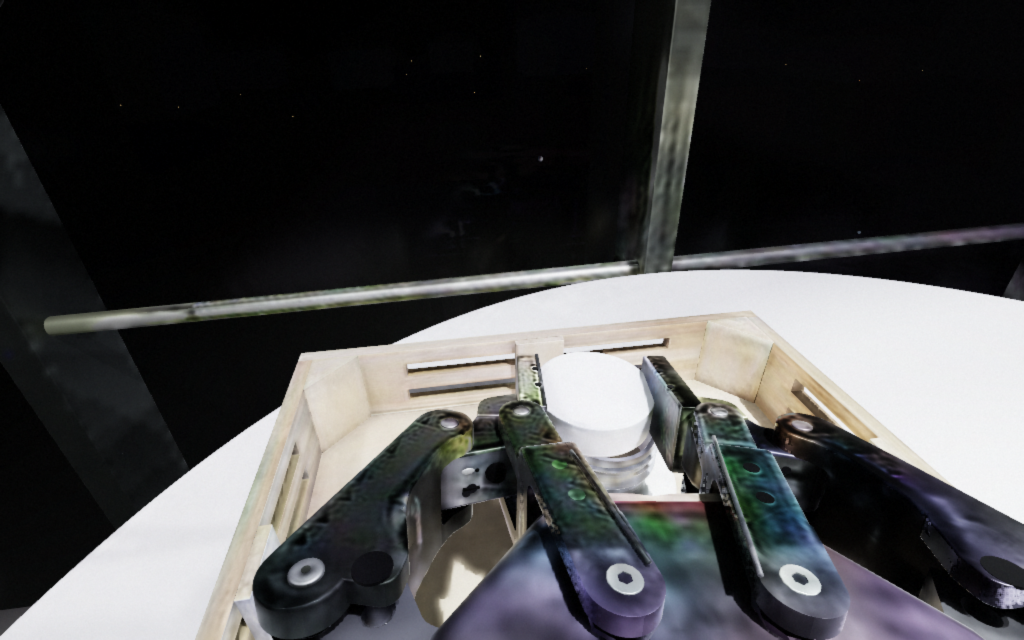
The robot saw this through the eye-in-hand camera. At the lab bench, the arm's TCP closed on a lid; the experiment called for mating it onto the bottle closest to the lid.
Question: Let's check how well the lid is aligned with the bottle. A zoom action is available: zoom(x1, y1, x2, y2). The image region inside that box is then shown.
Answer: zoom(490, 300, 710, 520)
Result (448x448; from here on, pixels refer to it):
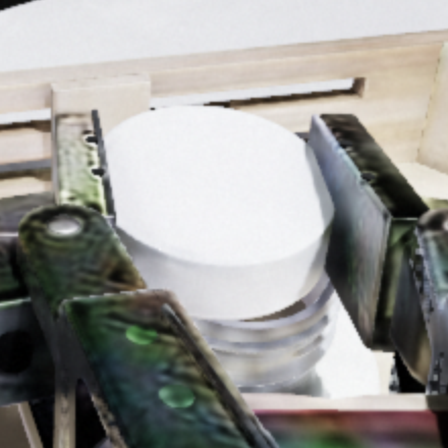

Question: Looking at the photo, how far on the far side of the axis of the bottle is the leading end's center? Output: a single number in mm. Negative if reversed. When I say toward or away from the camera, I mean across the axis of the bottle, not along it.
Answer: -7.6

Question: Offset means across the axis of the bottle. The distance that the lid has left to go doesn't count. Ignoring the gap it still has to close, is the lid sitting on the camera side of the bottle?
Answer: Yes

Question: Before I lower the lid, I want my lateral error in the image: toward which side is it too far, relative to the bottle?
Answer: The left.

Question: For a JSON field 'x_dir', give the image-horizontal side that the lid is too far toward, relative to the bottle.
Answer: left

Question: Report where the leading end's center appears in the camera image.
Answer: (203, 230)

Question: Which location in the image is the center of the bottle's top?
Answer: (238, 253)

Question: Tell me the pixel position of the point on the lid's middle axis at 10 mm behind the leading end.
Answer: (210, 183)

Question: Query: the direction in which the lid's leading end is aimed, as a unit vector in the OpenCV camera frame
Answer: [-0.02, 0.85, 0.53]

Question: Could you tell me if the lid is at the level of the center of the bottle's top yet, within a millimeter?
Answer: No

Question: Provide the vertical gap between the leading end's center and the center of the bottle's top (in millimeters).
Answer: 11.0

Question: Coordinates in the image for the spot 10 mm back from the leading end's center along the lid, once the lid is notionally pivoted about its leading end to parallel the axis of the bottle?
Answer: (208, 183)

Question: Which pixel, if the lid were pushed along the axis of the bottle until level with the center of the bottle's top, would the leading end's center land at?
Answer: (199, 277)

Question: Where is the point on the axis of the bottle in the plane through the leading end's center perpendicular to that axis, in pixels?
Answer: (244, 205)
